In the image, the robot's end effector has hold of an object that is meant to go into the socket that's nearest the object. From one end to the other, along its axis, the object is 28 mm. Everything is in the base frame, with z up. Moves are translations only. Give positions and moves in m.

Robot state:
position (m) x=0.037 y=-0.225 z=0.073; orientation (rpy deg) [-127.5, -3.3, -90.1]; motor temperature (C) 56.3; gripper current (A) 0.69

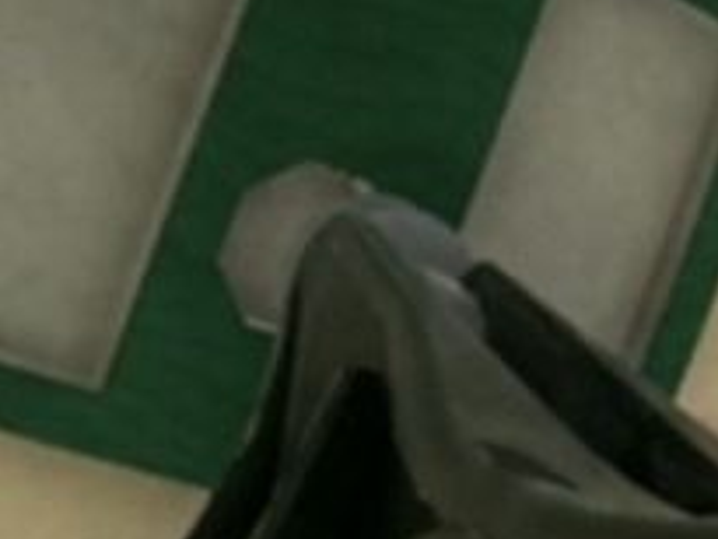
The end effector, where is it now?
x=0.037 y=-0.225 z=0.073
